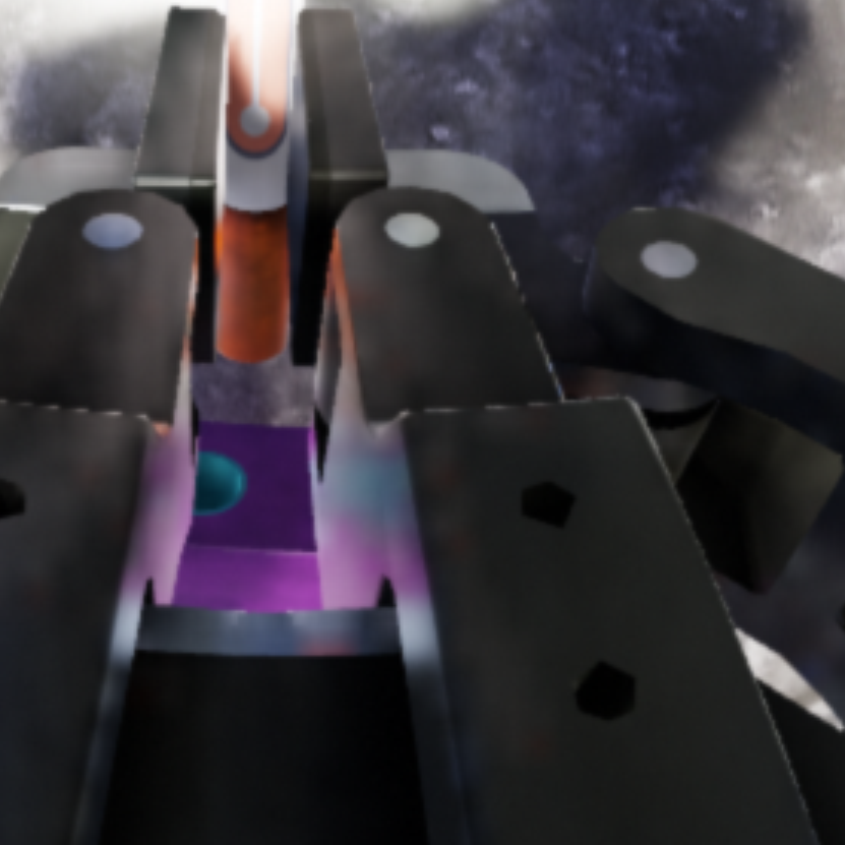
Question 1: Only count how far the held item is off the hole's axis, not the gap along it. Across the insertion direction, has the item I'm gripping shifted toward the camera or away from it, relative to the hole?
It has shifted away from the camera.
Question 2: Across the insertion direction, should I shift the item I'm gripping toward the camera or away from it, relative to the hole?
I should shift it toward the camera.
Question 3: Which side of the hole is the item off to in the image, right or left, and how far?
Right, 7.0 mm
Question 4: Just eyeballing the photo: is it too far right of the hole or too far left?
It's too far right.
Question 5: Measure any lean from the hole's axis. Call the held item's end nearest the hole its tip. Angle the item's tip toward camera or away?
toward
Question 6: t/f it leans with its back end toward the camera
true
